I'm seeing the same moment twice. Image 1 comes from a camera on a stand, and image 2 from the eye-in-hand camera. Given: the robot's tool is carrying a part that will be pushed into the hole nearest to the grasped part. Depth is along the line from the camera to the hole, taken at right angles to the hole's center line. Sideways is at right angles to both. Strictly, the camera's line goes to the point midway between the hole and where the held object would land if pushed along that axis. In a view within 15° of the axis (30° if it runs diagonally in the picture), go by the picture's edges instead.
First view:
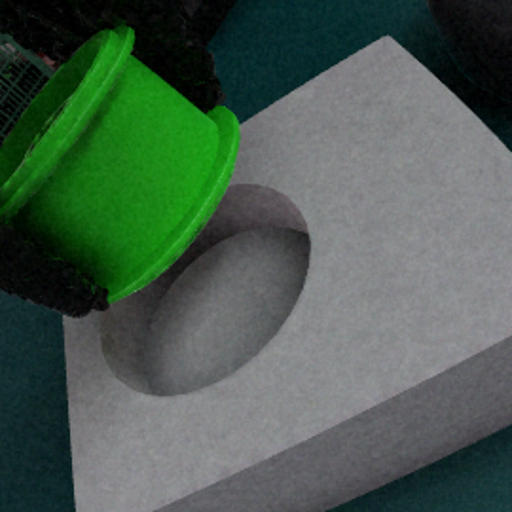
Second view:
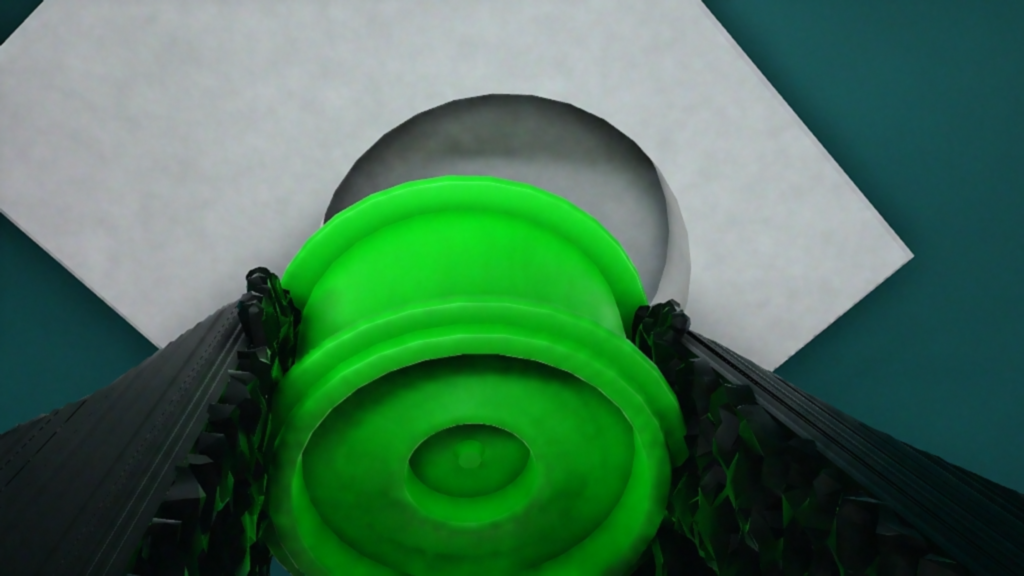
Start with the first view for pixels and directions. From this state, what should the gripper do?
Swing the part's rear end 7° right and 11° to the near side, pivoting on its leading end. Shift the part 4.0 mm left and 2.5 mm to the near side. Then guide it straight in.
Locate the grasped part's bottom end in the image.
x=158, y=208
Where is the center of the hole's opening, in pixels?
x=195, y=281
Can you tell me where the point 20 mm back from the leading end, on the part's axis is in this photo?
x=45, y=127
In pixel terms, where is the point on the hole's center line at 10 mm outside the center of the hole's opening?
x=156, y=244
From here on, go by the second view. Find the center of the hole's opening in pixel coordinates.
x=503, y=280
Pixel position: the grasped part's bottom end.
x=460, y=333
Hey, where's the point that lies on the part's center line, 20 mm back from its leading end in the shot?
x=471, y=482
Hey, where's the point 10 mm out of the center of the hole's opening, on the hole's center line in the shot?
x=510, y=318
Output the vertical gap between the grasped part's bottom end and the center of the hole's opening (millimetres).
12.3 mm
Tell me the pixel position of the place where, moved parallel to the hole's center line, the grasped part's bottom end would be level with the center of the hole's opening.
x=457, y=285
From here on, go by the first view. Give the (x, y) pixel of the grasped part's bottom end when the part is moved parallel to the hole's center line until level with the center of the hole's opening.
x=206, y=255
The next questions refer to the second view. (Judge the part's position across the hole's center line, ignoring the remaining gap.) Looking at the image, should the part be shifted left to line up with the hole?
No
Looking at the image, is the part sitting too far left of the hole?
Yes
